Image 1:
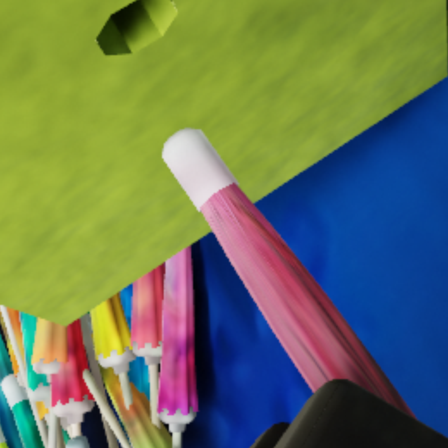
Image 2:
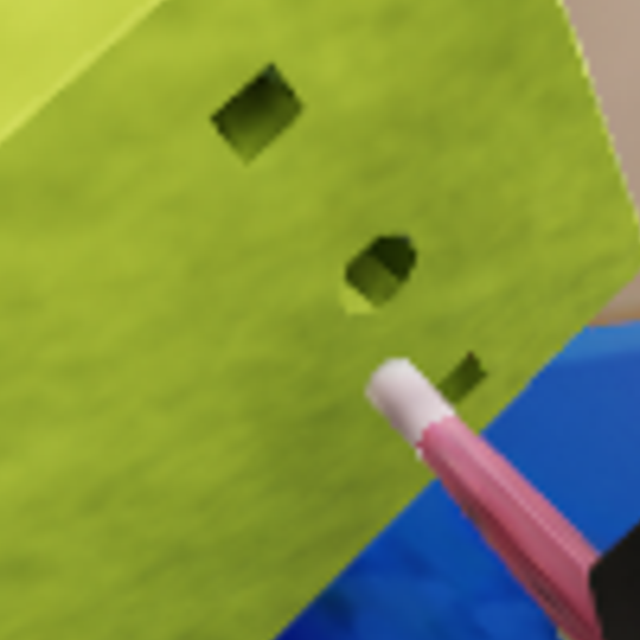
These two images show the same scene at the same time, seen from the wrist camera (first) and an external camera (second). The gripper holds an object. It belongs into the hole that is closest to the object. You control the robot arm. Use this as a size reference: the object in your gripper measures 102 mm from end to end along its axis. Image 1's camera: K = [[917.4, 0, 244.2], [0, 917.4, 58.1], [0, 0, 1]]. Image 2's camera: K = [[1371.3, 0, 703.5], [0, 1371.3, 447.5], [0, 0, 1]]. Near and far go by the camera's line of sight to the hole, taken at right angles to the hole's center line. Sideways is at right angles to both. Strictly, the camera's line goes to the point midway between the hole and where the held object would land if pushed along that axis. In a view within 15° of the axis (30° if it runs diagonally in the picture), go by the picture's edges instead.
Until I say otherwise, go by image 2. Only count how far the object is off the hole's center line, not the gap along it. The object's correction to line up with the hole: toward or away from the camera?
Away

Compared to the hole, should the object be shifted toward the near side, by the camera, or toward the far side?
Toward the far side, 3.6 mm.

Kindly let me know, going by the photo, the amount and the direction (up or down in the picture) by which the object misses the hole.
Down, 6.7 mm

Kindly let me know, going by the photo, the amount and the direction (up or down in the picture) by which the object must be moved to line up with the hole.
Up, 6.7 mm

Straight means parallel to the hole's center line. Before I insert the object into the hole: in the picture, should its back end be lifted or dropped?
Lifted

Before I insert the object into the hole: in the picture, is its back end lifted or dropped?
Dropped

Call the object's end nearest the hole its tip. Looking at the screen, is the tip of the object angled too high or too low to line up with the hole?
Too high

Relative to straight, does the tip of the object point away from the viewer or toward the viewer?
toward

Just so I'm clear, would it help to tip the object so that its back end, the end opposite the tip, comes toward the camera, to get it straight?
Yes
